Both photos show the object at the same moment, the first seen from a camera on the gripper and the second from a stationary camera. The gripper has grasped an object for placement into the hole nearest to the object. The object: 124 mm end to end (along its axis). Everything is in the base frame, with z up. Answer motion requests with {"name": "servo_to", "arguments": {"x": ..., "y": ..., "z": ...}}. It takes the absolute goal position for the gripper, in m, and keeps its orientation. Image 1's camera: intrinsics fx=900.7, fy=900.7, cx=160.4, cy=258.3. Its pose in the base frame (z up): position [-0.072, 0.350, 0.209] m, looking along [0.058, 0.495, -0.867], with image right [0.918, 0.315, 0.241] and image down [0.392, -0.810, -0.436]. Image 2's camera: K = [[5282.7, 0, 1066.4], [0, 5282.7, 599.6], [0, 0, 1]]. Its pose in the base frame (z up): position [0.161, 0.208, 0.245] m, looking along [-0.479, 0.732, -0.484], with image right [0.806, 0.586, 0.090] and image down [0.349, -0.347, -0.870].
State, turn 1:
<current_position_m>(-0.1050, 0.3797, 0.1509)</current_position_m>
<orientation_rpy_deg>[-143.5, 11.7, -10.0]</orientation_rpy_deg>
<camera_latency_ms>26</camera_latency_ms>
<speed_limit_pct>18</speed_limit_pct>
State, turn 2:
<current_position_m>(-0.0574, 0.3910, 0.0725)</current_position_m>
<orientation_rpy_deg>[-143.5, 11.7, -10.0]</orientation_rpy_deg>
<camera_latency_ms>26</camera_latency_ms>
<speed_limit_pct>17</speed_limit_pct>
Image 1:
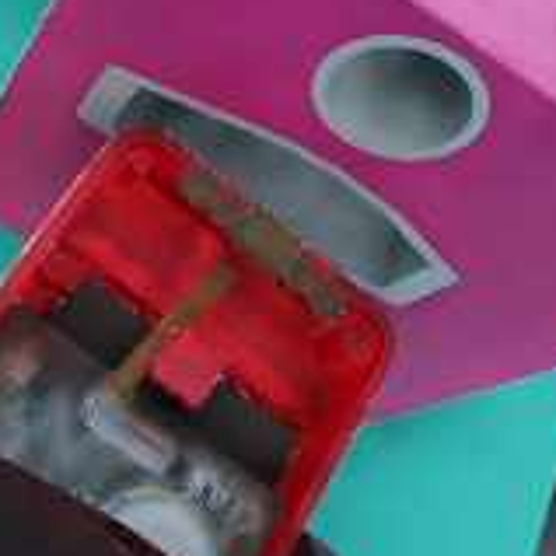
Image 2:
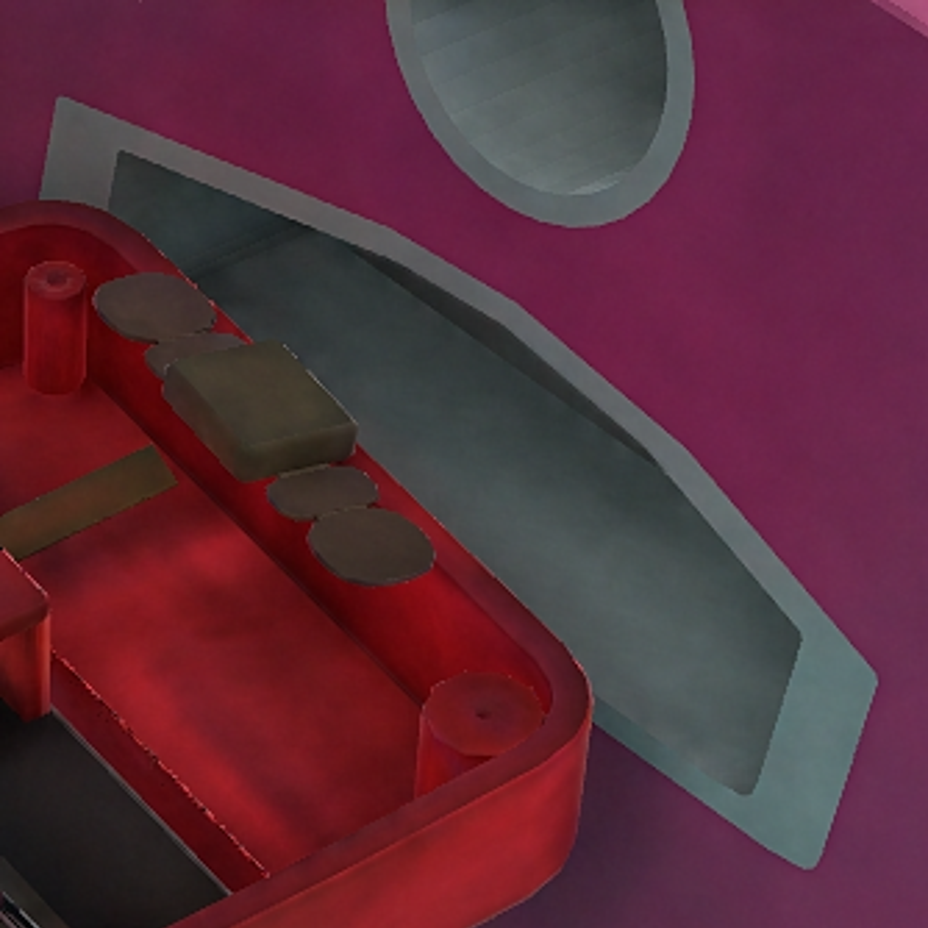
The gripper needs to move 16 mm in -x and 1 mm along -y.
{"name": "servo_to", "arguments": {"x": -0.0734, "y": 0.3900, "z": 0.0725}}
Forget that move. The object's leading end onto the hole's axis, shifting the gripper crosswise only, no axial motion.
{"name": "servo_to", "arguments": {"x": -0.0572, "y": 0.3910, "z": 0.0729}}
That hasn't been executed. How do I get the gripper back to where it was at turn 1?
{"name": "servo_to", "arguments": {"x": -0.1050, "y": 0.3797, "z": 0.1509}}
